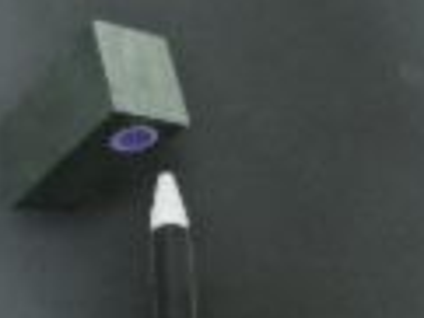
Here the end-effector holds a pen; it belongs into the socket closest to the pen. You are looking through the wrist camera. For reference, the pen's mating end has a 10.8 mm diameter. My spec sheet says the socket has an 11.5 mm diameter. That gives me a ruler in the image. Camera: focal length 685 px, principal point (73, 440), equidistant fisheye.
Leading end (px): (165, 176)
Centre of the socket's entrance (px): (133, 139)
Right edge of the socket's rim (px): (152, 135)
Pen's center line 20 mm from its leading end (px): (170, 235)
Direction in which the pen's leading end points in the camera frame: [-0.01, -0.98, 0.17]
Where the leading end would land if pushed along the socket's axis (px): (155, 134)
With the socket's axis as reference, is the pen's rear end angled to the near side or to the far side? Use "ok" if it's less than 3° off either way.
Near side
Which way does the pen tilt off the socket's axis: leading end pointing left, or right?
Right
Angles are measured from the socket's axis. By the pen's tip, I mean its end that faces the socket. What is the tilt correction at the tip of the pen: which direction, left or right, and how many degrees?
Left, 8°
